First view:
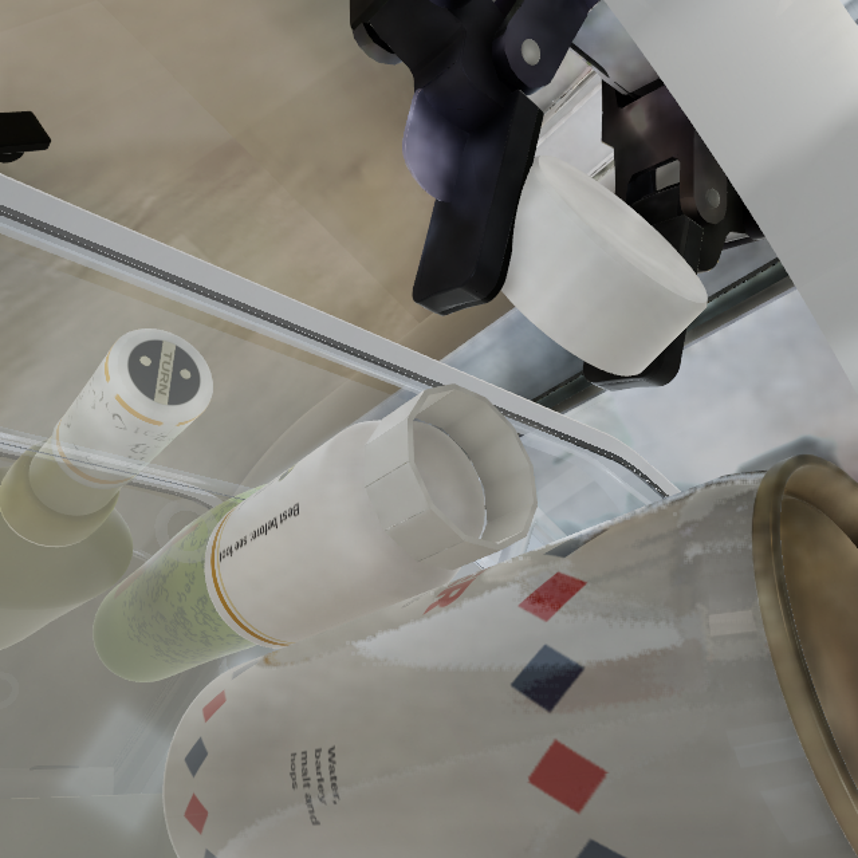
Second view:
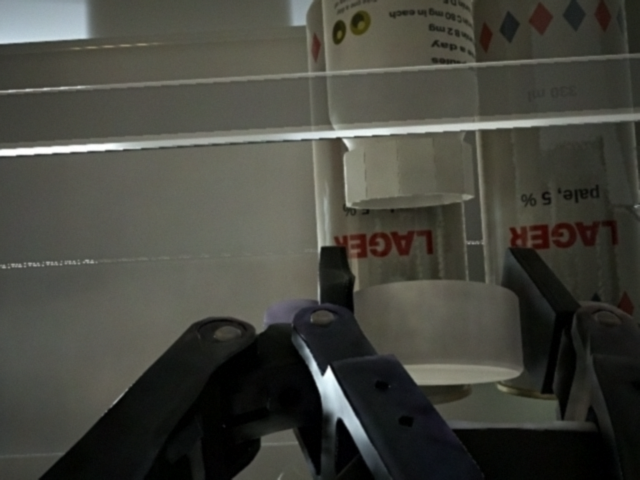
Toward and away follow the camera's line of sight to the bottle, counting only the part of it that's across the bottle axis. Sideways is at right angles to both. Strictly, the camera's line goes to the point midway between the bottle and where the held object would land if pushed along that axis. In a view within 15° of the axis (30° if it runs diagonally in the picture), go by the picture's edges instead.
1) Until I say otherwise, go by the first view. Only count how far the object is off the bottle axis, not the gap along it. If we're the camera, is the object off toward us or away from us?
away from us

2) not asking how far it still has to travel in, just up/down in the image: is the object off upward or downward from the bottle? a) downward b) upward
b

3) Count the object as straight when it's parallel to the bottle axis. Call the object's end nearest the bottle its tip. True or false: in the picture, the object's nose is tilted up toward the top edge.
False

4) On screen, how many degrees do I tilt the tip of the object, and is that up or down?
15°, up

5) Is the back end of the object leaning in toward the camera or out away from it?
away
